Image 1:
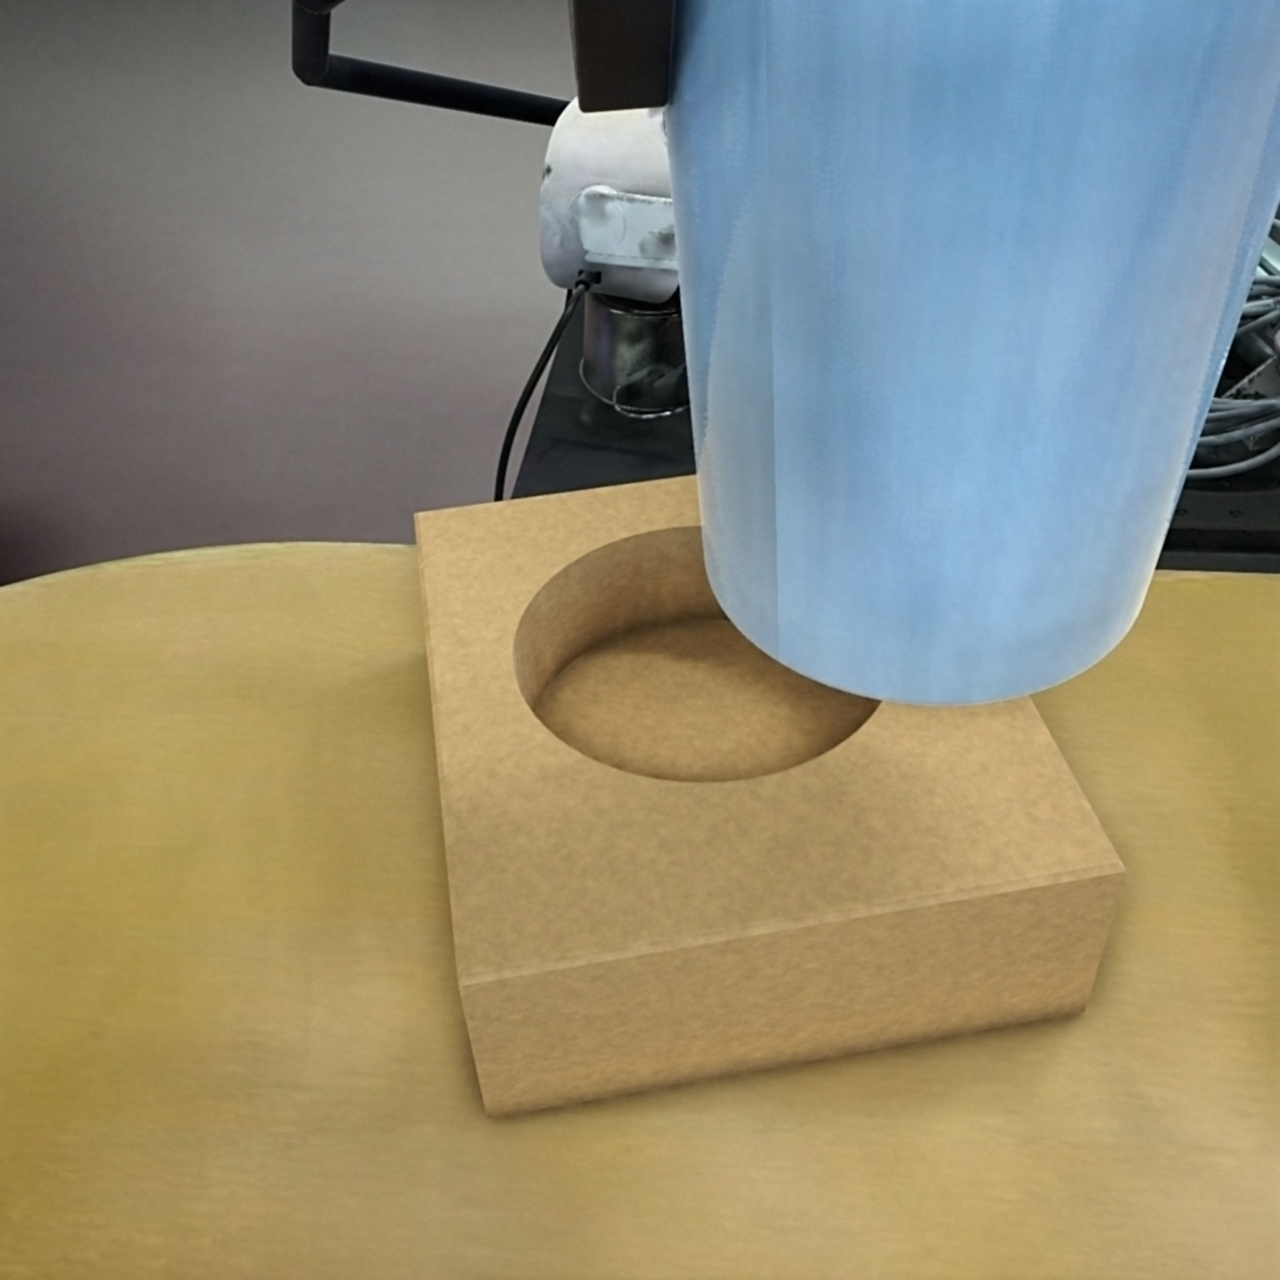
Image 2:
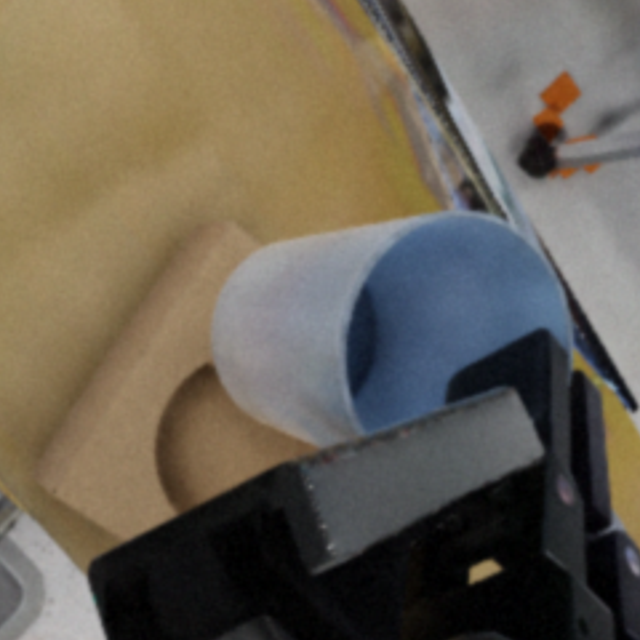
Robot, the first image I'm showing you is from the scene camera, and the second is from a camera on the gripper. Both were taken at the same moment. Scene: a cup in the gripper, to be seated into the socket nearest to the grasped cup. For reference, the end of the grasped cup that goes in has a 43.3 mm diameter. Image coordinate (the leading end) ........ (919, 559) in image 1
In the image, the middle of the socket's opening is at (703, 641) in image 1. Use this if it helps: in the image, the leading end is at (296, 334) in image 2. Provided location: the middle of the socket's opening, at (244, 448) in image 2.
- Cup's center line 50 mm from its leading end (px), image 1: (981, 26)
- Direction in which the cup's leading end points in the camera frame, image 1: [0.04, 0.74, 0.67]
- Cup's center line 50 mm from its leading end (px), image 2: (418, 348)
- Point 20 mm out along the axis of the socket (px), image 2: (277, 460)
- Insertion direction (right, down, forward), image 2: [-0.64, -0.03, 0.77]
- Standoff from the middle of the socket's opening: 28.6 mm
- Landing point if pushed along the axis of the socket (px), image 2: (246, 328)
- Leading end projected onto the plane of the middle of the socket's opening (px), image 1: (895, 762)
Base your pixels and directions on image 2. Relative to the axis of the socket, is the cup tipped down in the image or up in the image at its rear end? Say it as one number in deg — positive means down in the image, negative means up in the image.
0
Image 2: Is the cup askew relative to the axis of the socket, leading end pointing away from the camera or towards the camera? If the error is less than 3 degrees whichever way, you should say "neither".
neither
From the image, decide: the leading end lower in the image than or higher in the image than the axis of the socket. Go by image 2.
Higher
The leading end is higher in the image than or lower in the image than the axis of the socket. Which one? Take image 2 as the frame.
Higher
